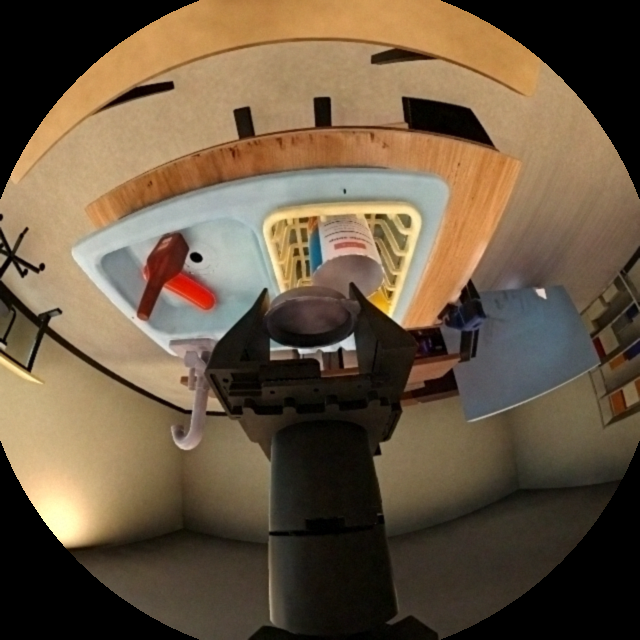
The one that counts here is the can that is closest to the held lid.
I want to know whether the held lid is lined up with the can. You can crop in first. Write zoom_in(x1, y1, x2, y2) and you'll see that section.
zoom_in(180, 160, 430, 410)
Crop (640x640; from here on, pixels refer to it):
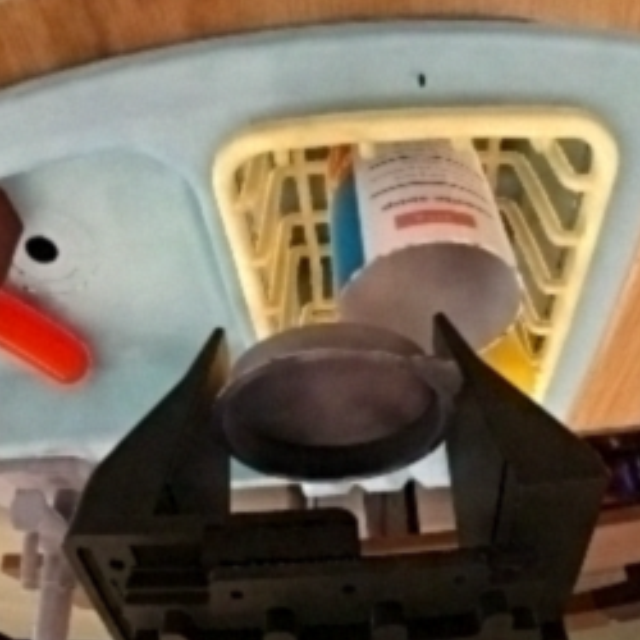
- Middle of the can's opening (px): (431, 310)
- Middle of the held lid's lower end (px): (332, 392)
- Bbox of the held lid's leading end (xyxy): [227, 321, 436, 445]
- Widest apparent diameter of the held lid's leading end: 210 px
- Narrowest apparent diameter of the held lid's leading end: 122 px
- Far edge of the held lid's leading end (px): (345, 444)
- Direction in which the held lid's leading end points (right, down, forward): [-0.06, -0.83, 0.55]
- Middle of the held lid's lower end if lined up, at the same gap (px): (446, 395)
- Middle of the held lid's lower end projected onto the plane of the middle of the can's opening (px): (328, 304)
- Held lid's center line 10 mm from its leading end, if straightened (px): (333, 422)
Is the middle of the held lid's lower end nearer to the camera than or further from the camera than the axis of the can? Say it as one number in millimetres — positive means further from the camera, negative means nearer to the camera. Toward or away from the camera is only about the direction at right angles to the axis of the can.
-8.6
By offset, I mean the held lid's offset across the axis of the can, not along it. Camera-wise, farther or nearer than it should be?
Nearer
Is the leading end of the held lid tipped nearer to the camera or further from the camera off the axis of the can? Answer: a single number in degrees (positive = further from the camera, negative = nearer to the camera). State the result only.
0
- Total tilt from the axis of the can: 0°
